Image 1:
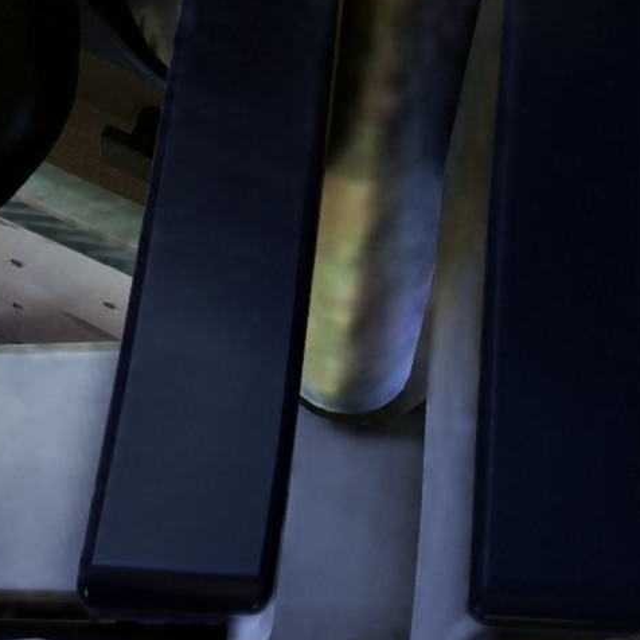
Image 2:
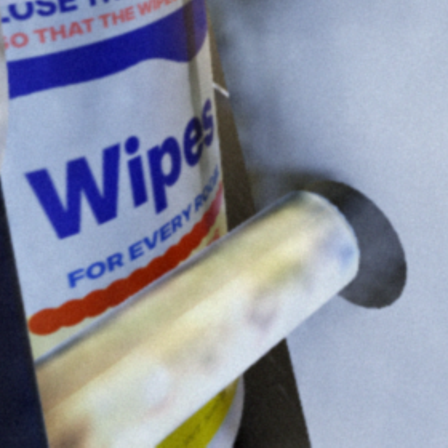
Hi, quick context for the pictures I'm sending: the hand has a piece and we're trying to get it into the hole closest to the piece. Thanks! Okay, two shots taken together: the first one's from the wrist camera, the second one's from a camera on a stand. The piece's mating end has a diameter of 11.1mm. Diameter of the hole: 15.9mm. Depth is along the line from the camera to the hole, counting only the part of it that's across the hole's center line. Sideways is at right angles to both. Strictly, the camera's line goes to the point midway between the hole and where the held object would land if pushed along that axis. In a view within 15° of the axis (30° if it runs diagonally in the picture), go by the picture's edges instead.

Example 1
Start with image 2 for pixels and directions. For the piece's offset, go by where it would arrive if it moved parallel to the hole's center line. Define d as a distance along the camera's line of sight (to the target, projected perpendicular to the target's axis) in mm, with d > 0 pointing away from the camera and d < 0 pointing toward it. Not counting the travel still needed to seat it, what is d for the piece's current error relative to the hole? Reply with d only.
-2.8
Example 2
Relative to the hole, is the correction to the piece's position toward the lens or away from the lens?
Away from the lens
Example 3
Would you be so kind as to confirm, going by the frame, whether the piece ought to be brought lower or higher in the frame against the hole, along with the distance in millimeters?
Lower, 2.6 mm
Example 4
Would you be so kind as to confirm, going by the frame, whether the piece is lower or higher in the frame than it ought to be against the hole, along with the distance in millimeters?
Higher, 2.6 mm
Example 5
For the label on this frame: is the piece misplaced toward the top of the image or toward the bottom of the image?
Top
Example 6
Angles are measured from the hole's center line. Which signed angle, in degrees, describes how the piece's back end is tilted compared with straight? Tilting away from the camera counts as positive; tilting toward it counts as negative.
+7.4°
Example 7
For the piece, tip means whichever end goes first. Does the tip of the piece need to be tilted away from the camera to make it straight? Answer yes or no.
yes
